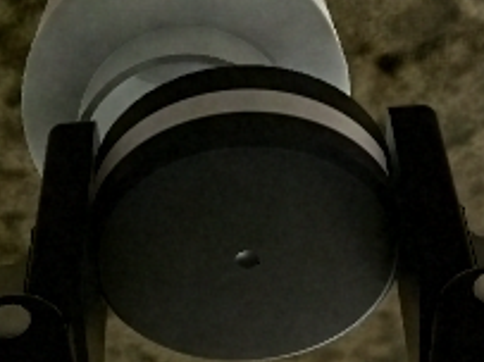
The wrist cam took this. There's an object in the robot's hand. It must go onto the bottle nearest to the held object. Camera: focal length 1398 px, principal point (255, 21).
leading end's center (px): (242, 181)
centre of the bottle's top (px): (186, 163)
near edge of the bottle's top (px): (180, 53)
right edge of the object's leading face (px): (392, 175)
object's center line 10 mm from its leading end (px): (245, 234)
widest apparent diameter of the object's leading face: 300 px
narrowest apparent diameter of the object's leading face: 224 px
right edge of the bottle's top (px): (302, 157)
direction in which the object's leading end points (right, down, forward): [-0.04, -0.58, 0.82]
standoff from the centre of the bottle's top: 7 mm
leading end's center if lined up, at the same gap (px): (186, 182)
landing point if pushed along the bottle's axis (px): (241, 163)
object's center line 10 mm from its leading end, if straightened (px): (245, 212)
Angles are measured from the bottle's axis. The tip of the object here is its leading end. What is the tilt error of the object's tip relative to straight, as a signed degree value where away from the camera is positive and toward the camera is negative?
-19°
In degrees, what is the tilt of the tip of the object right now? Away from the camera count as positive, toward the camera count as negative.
-19°
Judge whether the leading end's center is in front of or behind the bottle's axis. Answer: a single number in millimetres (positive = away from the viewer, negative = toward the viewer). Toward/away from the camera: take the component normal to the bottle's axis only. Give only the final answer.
0
